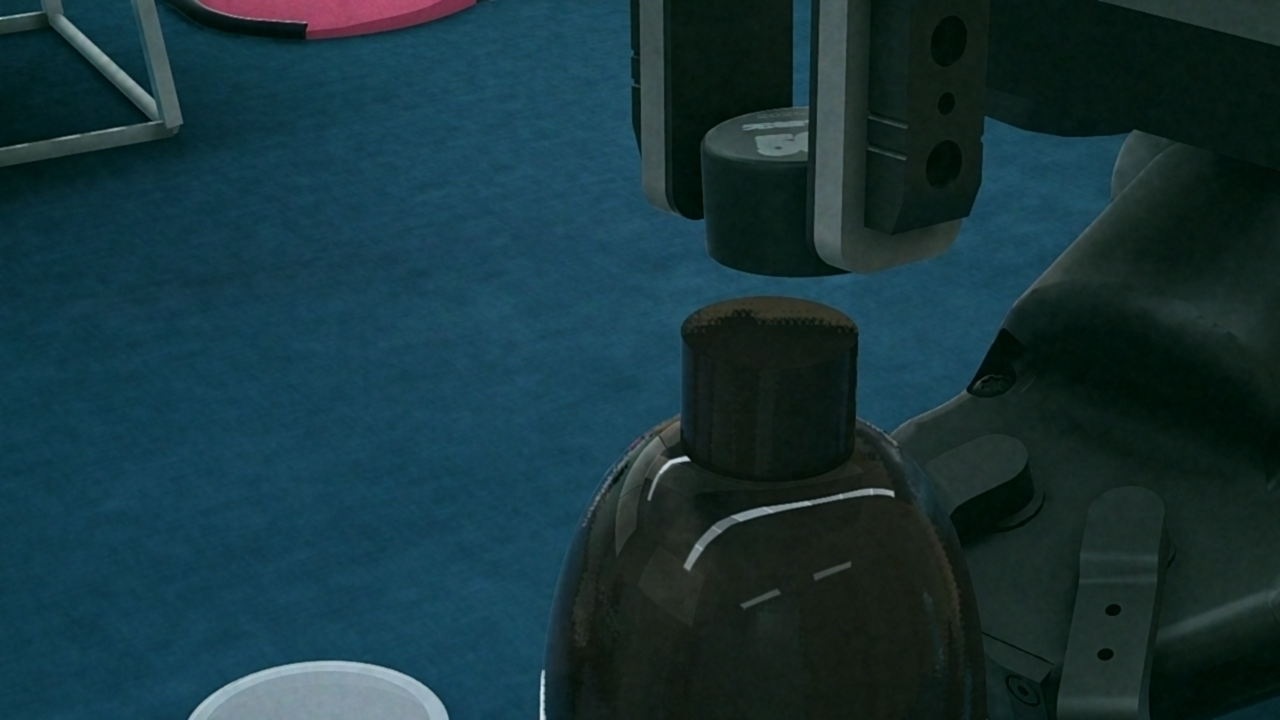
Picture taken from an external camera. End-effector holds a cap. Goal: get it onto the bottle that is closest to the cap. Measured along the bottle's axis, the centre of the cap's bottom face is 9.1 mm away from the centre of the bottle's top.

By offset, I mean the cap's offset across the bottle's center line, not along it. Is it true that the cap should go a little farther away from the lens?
No

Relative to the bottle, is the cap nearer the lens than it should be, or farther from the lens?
Farther

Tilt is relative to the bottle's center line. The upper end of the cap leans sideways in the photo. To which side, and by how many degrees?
Left, 2.9°

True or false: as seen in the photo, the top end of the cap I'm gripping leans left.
True

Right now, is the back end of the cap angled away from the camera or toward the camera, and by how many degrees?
Away from the camera, 4.1 degrees

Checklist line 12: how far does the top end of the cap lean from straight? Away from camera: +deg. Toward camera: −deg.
4.1°

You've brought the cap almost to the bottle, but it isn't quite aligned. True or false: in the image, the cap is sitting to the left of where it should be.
False

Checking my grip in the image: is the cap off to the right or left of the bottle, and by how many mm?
Right, 5.1 mm

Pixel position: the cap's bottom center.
[808, 243]

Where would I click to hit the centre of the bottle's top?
[769, 330]

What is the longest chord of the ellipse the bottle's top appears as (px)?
178

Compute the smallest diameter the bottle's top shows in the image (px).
74

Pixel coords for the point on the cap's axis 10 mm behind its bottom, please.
[805, 173]

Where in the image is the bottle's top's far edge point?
[770, 294]

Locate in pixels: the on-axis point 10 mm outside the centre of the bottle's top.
[770, 262]

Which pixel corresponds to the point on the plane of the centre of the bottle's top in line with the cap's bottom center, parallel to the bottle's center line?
[807, 304]

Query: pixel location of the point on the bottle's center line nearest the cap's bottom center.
[770, 268]
